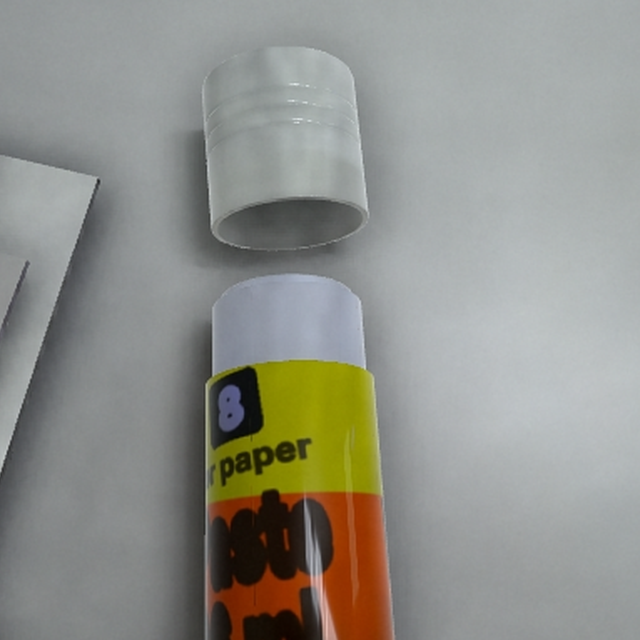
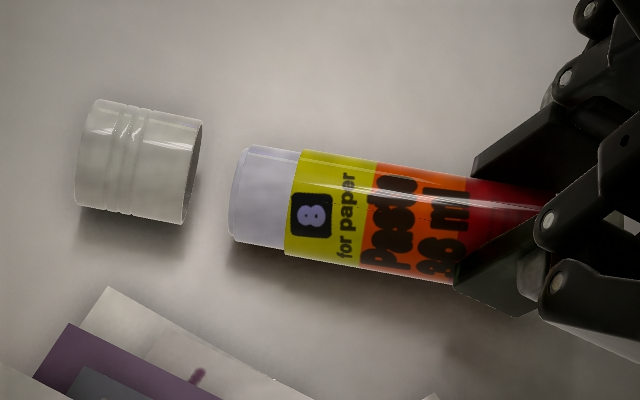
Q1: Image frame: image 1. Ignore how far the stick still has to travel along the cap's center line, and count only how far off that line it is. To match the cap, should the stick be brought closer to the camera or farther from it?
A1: Closer
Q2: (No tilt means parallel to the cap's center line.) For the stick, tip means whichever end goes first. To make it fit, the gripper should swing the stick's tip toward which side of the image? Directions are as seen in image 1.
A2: Left
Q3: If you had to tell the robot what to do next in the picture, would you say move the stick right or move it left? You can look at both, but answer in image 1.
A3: I'd say move it right.
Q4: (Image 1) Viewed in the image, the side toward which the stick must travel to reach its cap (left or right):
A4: Right
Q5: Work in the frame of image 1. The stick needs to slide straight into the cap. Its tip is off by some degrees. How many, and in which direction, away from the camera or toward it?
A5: 7 degrees, away from the camera.
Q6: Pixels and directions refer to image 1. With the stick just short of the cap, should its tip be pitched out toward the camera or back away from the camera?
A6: Out toward the camera
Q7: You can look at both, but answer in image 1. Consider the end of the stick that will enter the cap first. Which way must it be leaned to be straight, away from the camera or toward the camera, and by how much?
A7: Toward the camera, 7°
